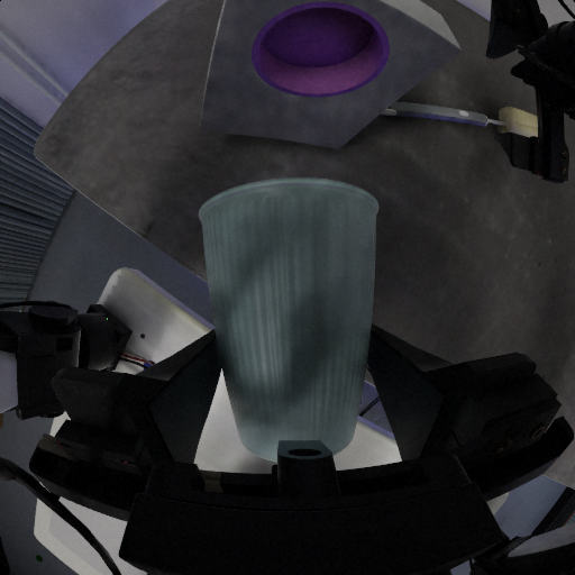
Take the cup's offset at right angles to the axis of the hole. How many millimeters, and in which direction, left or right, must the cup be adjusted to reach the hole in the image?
25.9 mm, right
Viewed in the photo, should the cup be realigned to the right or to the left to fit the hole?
Right
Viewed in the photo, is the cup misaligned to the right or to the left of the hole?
Left
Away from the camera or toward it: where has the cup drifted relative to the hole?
Toward it
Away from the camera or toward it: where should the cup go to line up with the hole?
Away from it
